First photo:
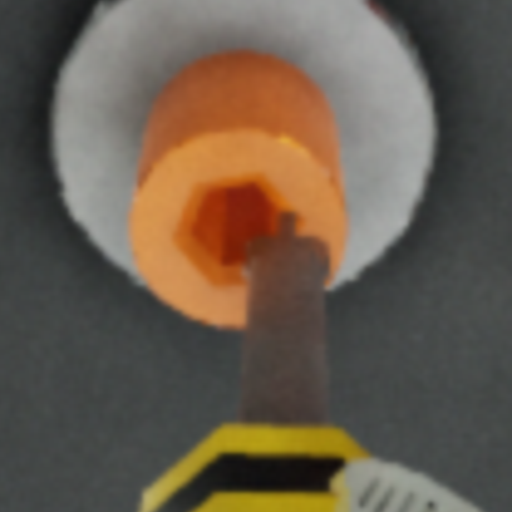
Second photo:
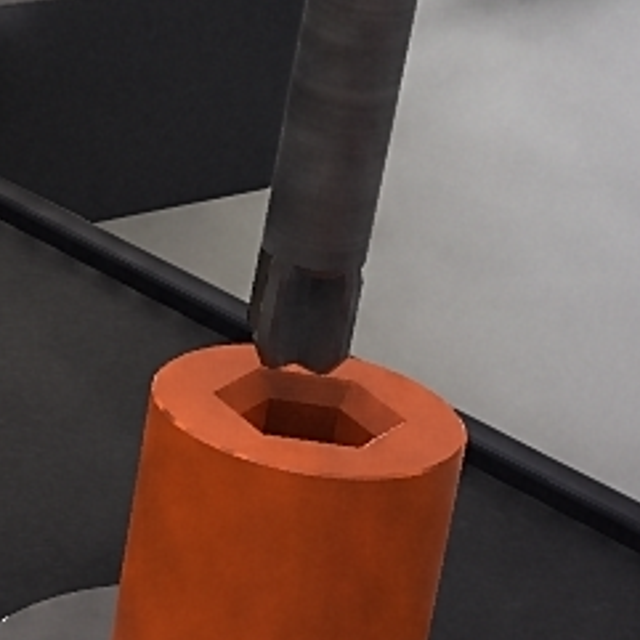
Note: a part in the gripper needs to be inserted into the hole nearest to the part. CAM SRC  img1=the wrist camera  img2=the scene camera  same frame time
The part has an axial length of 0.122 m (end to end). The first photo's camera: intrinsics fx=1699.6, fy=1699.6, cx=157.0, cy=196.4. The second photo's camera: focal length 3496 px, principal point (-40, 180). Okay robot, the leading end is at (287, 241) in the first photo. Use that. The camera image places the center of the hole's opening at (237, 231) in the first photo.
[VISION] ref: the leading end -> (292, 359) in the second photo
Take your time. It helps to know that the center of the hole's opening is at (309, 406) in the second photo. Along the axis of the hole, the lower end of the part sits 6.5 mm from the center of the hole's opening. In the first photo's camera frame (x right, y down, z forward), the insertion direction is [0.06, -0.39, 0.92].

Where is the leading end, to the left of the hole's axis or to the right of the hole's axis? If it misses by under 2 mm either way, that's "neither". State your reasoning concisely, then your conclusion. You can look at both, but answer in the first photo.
Leading end at (287, 241), hole at (237, 231)
Gap along the axis ≈ 6.5 mm
Pushed straight in, it lands at (286, 220)
Its miss has a component of 48.6 px to the right
Scale that way ≈ 7.85 px/mm
Offset = 48.6 / 7.85 = 6.2 mm
Answer: Right

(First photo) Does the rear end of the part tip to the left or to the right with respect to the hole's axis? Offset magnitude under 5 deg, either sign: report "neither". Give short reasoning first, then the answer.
Leading end at (287, 241)
50 mm back along its center line: (282, 452)
If it were straight, that would be at (293, 454)
The difference has a component of 11.1 px to the left
At about 10.37 px/mm, that's 11.1 / 10.37 = 1.1 mm
Its rear end leans asin(1.1 / 50) = 1° that way, so its leading end points to the right
Answer: neither

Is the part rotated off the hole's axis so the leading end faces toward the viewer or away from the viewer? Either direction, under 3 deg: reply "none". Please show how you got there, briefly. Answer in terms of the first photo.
Leading end at (287, 241)
50 mm back along its center line: (282, 452)
If it were straight, that would be at (293, 454)
The difference has a component of 1.8 px toward the viewer
At about 8.91 px/mm, that's 1.8 / 8.91 = 0.2 mm
Its rear end leans asin(0.2 / 50) = 0° that way
Answer: none

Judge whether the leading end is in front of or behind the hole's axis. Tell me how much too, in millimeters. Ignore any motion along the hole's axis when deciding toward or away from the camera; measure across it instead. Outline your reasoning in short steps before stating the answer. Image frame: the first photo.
The first photo: leading end at (287, 241), hole at (237, 231)
The second photo: leading end at (292, 359), hole at (309, 406)
Let g be the gap along the axis, d the offset away from the first photo's camera, and s the offset to the right in the first photo
s ≈ 6.2 mm
In the first photo it looks 1.0 mm out along the axis: 0.41 g + 0.91 d - 0.03 s = 1.0
In the second photo it looks 3.7 mm out along the axis: 0.92 g + 0.22 d - 0.32 s = 3.7
Solving: g = 6.6 mm, d = -1.7 mm
Answer: In front, 1.7 mm
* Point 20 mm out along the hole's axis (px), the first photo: (235, 301)
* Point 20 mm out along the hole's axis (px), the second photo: (347, 195)
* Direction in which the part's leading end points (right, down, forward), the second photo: [-0.15, 0.93, 0.33]
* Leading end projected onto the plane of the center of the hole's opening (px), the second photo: (280, 428)
